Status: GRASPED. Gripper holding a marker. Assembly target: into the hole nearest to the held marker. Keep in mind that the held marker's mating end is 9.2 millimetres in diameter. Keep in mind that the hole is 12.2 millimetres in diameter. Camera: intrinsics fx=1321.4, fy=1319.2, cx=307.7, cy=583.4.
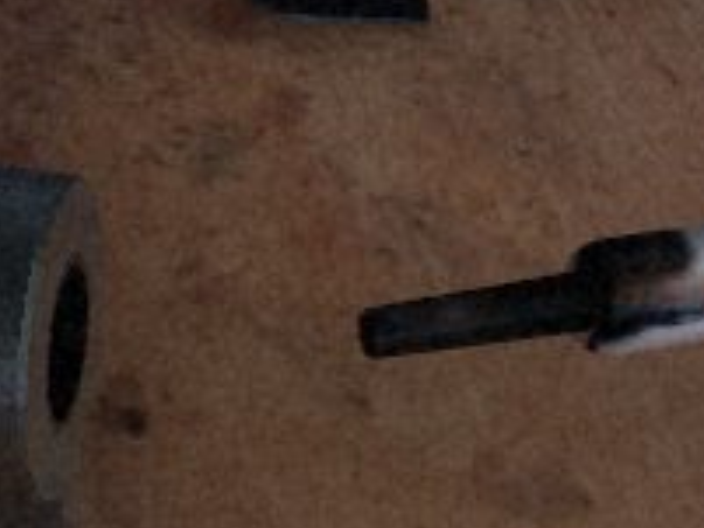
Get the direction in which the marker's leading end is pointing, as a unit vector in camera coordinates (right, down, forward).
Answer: [-0.96, 0.19, -0.20]
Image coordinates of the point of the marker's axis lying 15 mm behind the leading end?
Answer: (542, 307)
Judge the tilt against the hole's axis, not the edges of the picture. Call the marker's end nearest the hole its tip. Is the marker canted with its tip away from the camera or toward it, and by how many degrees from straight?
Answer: Tip toward the camera, 16°
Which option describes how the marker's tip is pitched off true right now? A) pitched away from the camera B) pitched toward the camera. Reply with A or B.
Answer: B
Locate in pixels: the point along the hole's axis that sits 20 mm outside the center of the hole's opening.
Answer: (324, 381)
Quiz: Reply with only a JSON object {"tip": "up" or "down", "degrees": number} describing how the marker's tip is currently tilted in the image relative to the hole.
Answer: {"tip": "down", "degrees": 16}
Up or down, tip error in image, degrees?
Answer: Down 16°
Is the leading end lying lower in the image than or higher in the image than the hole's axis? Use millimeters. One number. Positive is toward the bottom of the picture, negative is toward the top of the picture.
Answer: -3.9
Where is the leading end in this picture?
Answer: (361, 335)
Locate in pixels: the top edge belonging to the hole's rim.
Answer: (77, 263)
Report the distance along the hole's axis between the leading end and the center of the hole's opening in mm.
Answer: 22.3 mm
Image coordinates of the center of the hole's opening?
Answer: (68, 344)
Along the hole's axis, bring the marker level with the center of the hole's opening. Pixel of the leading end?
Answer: (74, 293)
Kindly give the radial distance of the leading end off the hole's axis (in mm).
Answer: 3.9 mm
